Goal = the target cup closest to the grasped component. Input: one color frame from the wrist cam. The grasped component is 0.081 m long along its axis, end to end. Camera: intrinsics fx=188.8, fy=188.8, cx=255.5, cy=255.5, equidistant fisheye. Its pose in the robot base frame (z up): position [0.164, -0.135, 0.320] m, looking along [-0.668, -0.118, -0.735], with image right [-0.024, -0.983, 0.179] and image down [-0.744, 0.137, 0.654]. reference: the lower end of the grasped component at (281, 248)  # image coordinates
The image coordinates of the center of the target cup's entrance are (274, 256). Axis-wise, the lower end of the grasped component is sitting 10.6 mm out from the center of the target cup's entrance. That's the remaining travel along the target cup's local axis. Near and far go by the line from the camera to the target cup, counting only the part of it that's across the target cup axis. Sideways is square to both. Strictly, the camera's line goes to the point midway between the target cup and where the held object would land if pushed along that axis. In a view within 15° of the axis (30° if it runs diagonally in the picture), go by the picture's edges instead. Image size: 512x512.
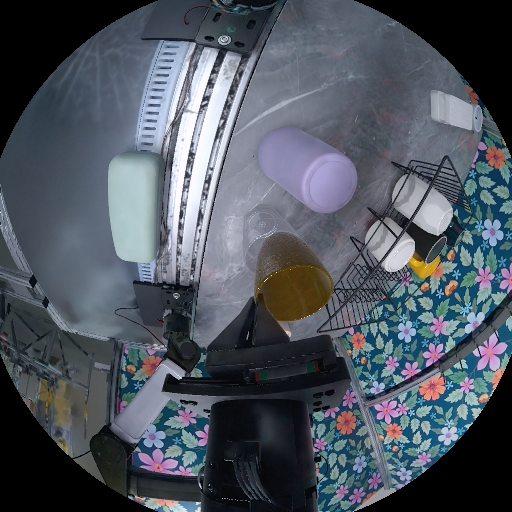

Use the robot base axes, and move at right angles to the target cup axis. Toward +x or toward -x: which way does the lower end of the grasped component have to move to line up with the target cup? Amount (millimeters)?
-x, 21.3 mm
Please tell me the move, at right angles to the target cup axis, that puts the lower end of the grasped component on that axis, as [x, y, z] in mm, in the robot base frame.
[-21.3, 3.9, 0.0]
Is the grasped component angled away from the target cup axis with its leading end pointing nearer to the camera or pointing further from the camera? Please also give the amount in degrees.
further, 9°
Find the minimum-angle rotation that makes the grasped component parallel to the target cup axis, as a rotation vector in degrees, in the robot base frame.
[7, -7, 0]
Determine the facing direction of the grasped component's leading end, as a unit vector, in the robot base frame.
[-0.13, -0.12, -0.98]
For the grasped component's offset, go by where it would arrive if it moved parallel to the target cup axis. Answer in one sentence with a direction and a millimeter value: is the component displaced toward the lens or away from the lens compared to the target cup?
It is displaced 18.7 mm toward the lens.
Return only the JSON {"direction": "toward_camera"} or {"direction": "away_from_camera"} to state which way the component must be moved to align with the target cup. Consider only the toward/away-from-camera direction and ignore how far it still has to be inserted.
{"direction": "away_from_camera"}
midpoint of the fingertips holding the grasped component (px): (258, 301)
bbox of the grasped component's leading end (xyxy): [261, 231, 300, 264]
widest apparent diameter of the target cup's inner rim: 58 px
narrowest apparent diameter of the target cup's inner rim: 42 px
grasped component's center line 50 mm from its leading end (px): (289, 275)
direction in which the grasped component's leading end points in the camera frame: [-0.05, -0.56, 0.82]
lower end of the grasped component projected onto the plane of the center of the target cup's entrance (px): (278, 243)
